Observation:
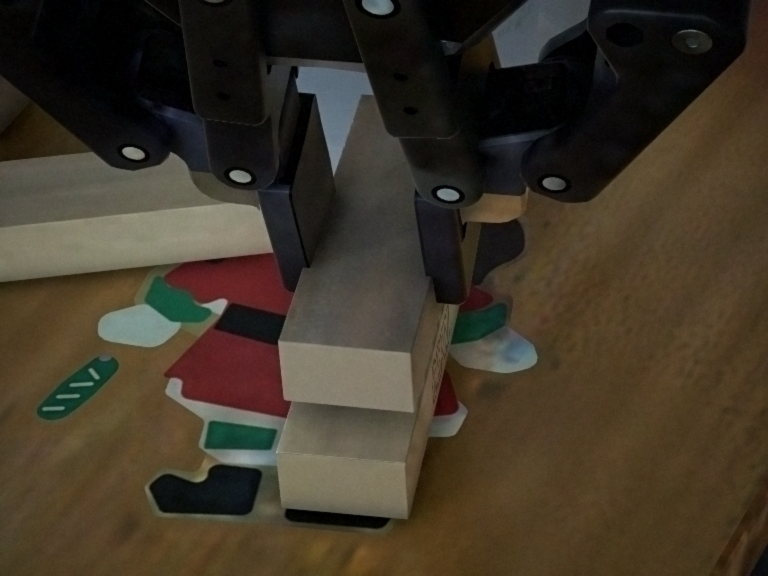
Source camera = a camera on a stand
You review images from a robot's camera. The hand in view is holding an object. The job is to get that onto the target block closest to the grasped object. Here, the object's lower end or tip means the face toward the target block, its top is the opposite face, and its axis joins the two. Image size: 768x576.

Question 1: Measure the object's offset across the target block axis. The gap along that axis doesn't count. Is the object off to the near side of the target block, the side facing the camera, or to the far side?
far
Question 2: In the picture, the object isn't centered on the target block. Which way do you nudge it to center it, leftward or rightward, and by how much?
Leftward, 2.7 mm
